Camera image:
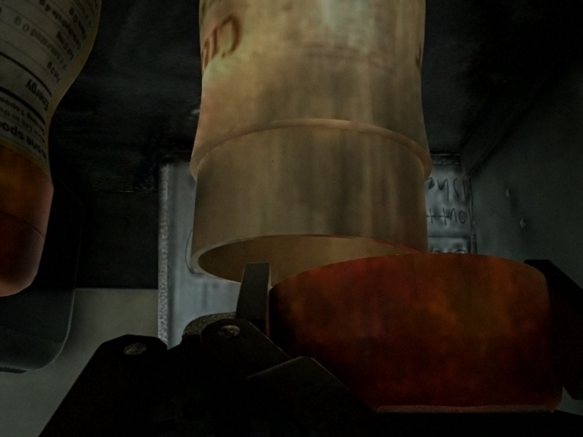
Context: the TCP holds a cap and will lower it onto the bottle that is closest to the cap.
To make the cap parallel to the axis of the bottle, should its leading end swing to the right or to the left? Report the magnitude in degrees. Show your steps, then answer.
Leading end at (400, 296)
20 mm back along its center line: (406, 369)
If it were straight, that would be at (403, 369)
The difference has a component of 2.8 px to the right
At about 3.78 px/mm, that's 2.8 / 3.78 = 0.7 mm
Its rear end leans asin(0.7 / 20) = 2° that way, so its leading end points to the left
Answer: 2 degrees right
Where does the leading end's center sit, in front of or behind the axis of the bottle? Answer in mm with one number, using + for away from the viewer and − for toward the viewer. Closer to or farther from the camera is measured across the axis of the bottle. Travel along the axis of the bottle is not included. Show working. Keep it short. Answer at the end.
Leading end at (400, 296), bottle at (308, 267)
Gap along the axis ≈ 8.9 mm
Pushed straight on, it lands at (398, 265)
Its miss has a component of 2.0 px toward the viewer
Scale that way ≈ 0.8 px/mm
Offset = 2.0 / 0.8 = 2.5 mm
Answer: -2.5
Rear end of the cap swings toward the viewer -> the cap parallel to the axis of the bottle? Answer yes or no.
No
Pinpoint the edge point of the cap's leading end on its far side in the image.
(392, 324)
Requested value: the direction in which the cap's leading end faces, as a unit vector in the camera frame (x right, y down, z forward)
[-0.01, -0.92, 0.39]
